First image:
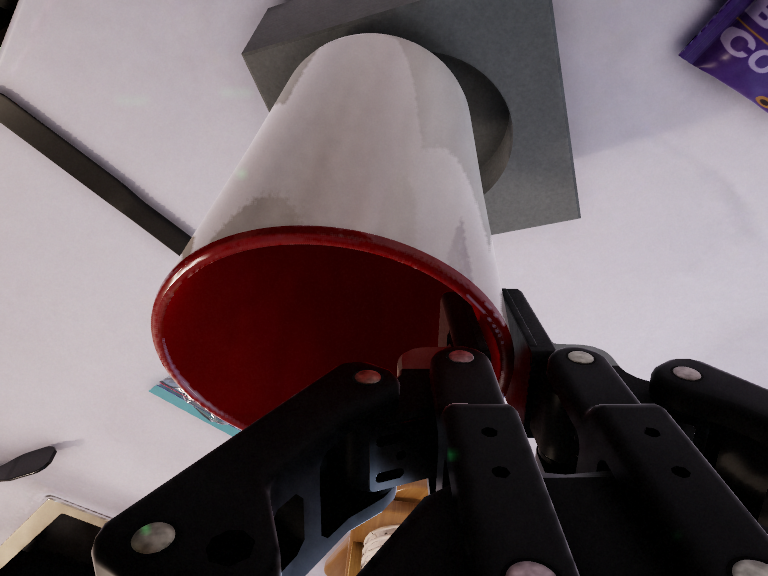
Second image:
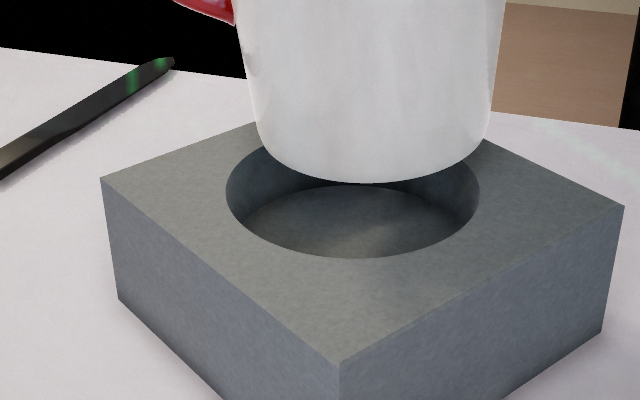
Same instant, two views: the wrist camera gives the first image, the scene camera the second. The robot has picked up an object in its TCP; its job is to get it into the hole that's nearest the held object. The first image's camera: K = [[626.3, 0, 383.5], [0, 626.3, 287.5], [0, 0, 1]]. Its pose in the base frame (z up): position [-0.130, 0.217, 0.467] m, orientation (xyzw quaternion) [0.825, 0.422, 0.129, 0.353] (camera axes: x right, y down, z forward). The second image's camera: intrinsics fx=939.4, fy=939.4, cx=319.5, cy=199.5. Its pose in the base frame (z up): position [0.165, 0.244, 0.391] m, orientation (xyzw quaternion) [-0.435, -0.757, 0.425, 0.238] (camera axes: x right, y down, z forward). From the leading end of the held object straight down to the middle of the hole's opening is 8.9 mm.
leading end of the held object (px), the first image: [376, 121]
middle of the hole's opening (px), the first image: [418, 142]
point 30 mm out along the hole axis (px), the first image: [414, 187]
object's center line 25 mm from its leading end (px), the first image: [368, 163]
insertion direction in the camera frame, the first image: [0.08, -0.69, 0.72]
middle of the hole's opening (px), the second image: [352, 185]
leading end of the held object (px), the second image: [372, 126]
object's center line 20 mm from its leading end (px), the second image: [370, 62]
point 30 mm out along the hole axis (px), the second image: [353, 87]
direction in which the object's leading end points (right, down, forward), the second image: [0.06, 0.84, 0.53]
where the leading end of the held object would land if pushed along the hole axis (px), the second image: [371, 152]
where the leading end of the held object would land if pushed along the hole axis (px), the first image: [378, 109]
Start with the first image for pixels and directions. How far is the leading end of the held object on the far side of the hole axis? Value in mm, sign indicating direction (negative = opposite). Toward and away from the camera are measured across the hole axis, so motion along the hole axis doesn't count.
-11.2
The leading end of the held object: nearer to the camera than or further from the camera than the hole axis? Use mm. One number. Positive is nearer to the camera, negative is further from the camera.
+11.2
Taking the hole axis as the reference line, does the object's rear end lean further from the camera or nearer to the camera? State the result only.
further
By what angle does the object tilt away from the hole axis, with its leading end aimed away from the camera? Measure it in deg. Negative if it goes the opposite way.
-3
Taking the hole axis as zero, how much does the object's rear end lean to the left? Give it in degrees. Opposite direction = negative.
0
